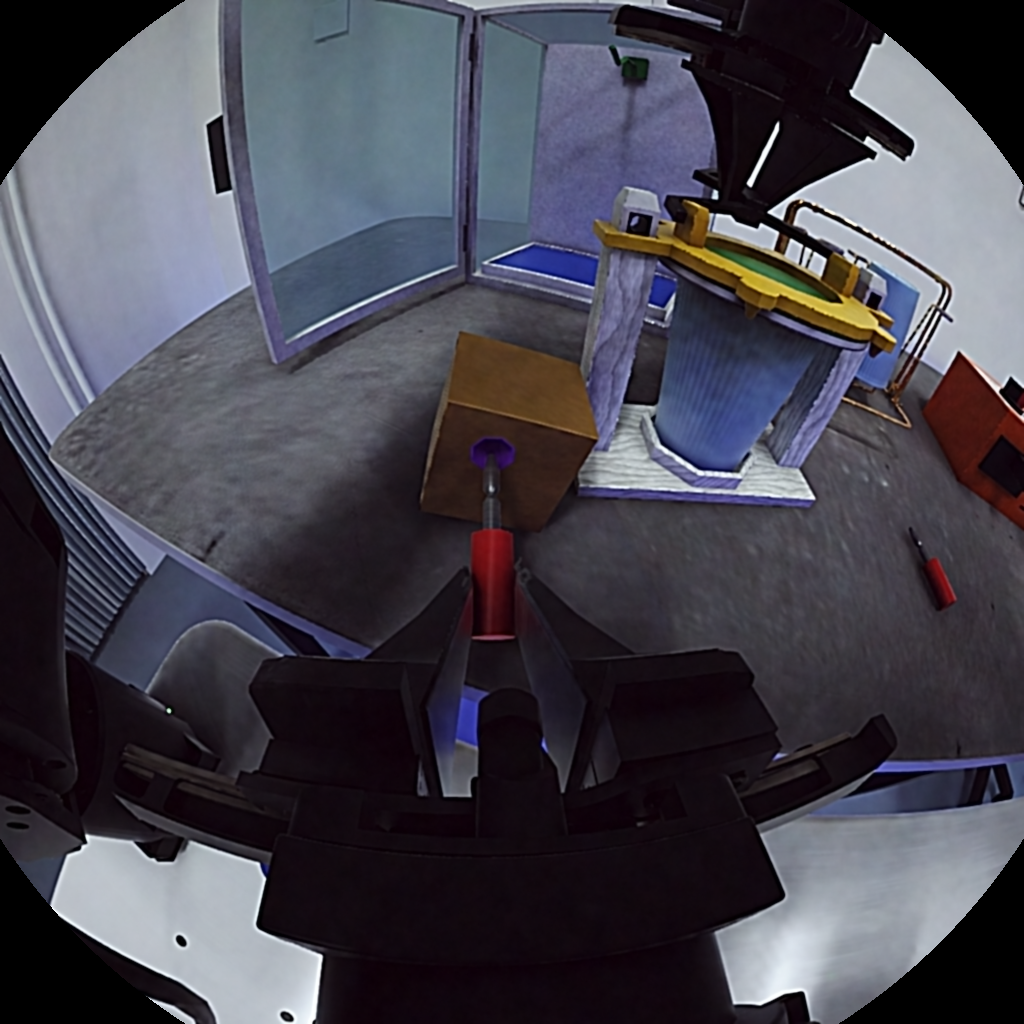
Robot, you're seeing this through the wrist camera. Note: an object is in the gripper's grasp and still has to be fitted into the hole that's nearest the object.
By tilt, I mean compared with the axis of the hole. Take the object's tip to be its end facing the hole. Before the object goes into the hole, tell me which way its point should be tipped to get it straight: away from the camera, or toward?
Away
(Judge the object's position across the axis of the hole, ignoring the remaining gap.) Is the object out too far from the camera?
No
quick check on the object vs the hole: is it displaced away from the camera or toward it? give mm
toward the camera, 1.8 mm
